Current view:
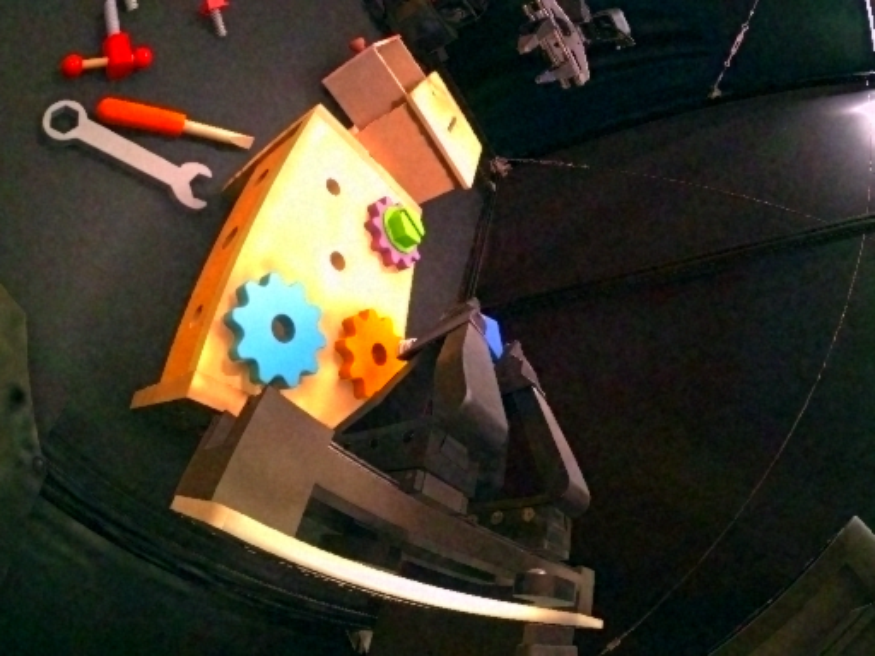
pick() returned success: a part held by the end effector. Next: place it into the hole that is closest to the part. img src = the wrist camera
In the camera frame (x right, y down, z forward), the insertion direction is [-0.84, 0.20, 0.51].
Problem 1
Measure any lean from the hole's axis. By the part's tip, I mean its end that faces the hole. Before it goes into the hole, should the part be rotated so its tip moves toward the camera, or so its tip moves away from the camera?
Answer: It should be rotated so its tip moves toward the camera.
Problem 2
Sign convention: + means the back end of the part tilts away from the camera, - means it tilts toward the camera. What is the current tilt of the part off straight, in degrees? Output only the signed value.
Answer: -17.2
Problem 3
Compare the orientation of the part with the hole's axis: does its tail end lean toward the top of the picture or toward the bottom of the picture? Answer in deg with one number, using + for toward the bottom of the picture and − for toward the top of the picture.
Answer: 4.0
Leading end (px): (401, 350)
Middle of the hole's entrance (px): (379, 354)
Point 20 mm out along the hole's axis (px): (407, 348)
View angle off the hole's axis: 50.1°
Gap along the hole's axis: 16 mm
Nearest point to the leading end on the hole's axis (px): (401, 349)
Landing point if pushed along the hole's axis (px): (379, 354)
